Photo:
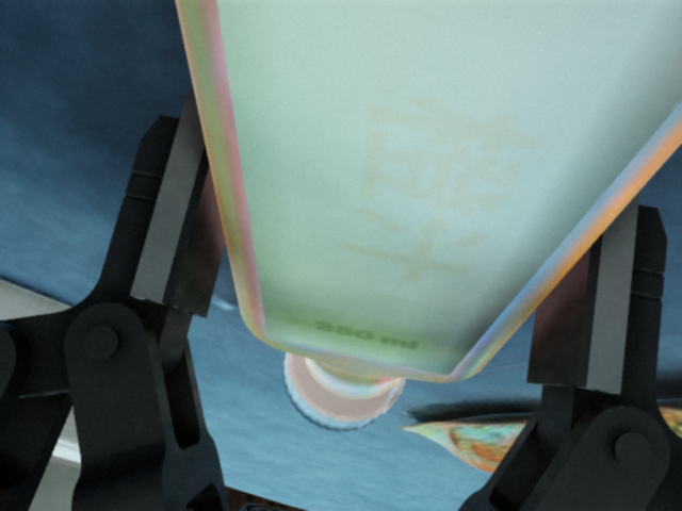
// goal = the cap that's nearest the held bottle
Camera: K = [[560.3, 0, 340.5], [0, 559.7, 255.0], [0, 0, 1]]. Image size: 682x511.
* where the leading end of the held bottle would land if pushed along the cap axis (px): [348, 359]
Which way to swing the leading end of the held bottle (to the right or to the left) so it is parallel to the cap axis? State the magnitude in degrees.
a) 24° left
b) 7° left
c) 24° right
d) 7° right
b
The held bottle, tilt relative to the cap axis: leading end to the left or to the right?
right
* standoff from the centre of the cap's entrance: 13 mm
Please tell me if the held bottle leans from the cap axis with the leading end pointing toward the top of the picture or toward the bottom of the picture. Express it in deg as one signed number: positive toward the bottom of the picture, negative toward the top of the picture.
1
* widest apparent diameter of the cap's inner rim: 114 px
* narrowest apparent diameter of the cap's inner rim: 105 px
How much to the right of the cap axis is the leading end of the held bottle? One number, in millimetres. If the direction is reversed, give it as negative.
0
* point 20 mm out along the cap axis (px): [361, 338]
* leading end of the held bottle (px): [356, 346]
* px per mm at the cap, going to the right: 3.0
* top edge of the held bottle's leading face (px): [355, 297]
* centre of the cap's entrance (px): [348, 359]
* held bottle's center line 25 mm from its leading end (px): [365, 313]
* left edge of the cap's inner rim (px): [291, 356]
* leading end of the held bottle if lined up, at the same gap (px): [356, 345]
